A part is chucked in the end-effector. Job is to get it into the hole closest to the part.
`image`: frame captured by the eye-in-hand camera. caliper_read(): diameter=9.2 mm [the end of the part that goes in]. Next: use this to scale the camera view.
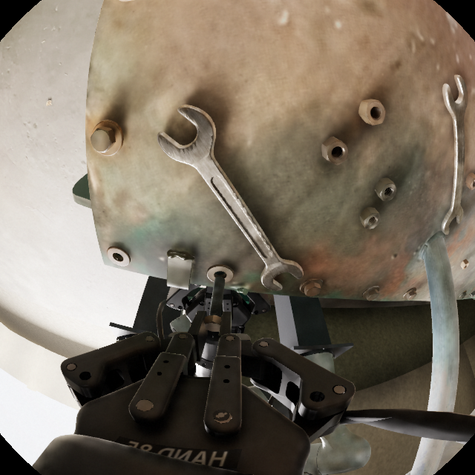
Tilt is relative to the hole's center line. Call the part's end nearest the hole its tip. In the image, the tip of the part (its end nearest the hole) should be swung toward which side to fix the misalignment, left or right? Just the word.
left

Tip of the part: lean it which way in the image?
Left

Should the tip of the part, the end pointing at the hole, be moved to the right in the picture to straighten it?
No
